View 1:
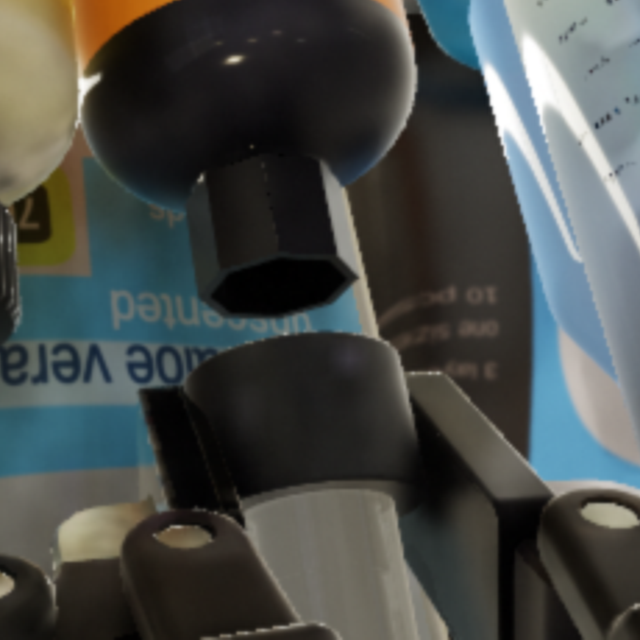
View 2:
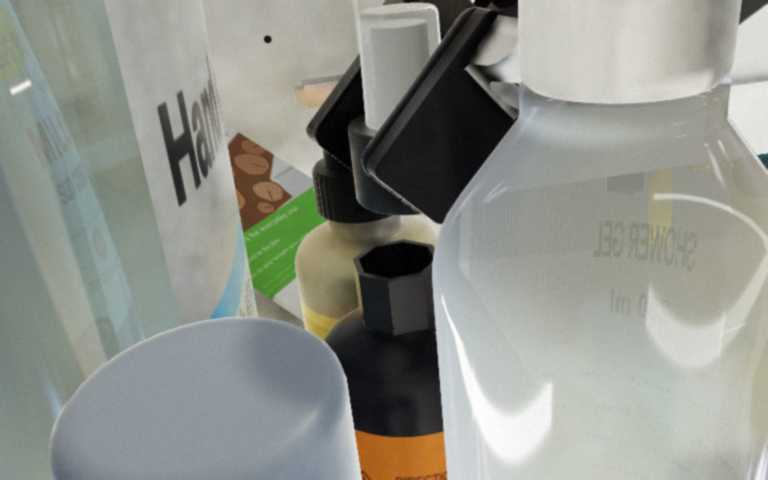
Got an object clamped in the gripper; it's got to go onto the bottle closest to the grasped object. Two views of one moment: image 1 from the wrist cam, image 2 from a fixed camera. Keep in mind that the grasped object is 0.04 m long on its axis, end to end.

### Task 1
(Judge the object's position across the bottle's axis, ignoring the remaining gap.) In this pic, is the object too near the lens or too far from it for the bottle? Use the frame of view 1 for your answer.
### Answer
Too near
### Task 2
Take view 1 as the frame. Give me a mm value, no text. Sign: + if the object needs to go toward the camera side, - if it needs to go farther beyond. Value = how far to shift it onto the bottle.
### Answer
-6.8
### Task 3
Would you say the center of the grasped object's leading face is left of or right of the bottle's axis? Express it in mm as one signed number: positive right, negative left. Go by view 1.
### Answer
-0.4
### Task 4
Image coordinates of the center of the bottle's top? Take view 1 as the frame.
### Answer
[278, 288]
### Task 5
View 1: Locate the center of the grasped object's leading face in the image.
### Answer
[289, 371]
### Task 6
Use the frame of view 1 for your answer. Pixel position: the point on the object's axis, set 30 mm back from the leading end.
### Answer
[335, 628]
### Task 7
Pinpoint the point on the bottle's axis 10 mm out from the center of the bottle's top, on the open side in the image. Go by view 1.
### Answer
[290, 359]
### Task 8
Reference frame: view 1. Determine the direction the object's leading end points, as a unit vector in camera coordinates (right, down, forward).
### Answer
[-0.08, -0.87, 0.49]
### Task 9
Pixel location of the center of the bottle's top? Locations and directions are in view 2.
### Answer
[396, 259]
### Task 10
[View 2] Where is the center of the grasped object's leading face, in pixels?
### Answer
[412, 193]
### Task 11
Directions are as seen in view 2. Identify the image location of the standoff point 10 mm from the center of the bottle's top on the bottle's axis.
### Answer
[392, 219]
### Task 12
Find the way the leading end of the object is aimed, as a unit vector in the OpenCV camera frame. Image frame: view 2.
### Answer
[0.10, 0.89, 0.44]
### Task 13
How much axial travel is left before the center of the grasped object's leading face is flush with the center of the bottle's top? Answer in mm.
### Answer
14.2 mm
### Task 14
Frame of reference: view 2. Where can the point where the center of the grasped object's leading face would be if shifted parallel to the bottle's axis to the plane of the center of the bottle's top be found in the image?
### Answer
[417, 248]
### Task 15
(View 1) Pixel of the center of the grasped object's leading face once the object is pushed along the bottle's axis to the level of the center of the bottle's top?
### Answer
[271, 266]
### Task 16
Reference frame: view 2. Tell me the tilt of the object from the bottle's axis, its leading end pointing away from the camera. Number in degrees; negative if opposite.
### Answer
1
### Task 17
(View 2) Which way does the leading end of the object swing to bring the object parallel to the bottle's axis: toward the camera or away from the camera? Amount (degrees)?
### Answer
toward, 1°
